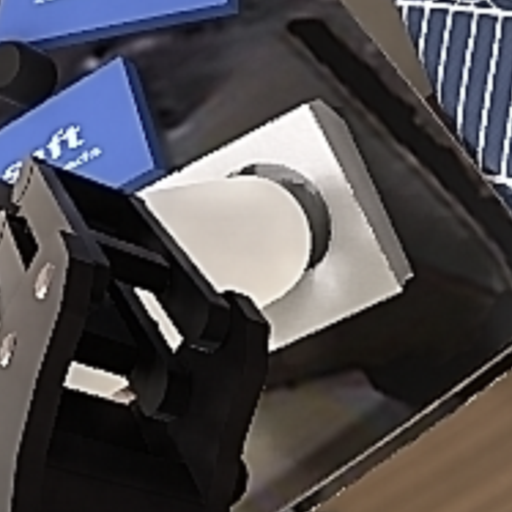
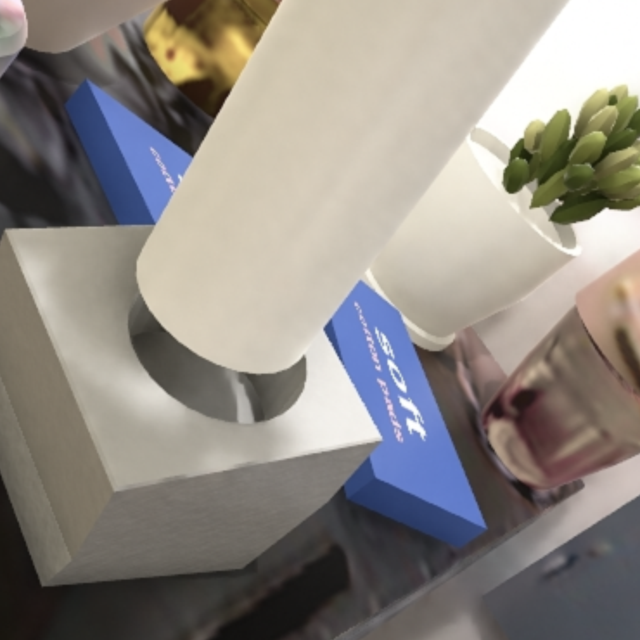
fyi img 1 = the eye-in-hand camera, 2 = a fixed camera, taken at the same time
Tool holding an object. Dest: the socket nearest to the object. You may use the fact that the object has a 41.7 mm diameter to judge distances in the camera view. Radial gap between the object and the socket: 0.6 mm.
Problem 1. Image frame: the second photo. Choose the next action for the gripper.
Tilt the object's back end 6° to the near side, pivoting on its leading end. Shift the object 4 mm right and 3 mm to the near side. Then guide it straight in.
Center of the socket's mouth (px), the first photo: x=266, y=227
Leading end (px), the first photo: x=248, y=240
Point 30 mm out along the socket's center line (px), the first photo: x=247, y=243
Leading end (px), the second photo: x=225, y=300
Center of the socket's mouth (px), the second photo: x=220, y=343
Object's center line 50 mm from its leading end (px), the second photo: x=339, y=124
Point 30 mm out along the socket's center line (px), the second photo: x=276, y=255
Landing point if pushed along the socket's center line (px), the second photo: x=209, y=325
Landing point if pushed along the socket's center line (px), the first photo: x=254, y=235
